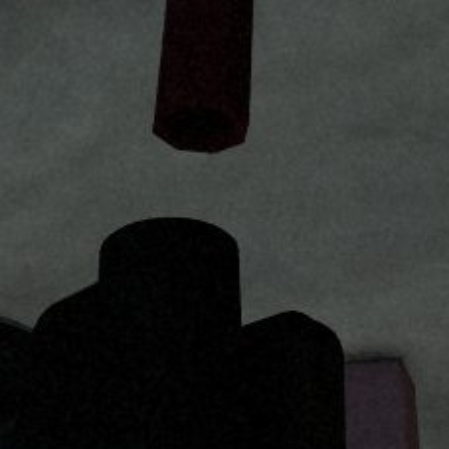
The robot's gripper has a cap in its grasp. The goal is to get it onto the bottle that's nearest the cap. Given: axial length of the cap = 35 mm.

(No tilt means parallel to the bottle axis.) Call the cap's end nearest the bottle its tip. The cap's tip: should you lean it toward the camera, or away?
toward
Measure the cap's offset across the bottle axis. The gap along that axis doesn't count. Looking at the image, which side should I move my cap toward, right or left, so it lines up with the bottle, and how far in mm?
Right, 3 mm
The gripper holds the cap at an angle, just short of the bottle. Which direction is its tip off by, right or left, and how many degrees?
Left, 4.0 degrees
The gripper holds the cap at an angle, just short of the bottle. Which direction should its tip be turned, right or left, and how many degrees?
Right, 4.0 degrees
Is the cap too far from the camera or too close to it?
Too far from the camera, by 5 mm.
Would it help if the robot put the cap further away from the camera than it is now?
No
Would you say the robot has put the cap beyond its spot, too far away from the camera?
Yes
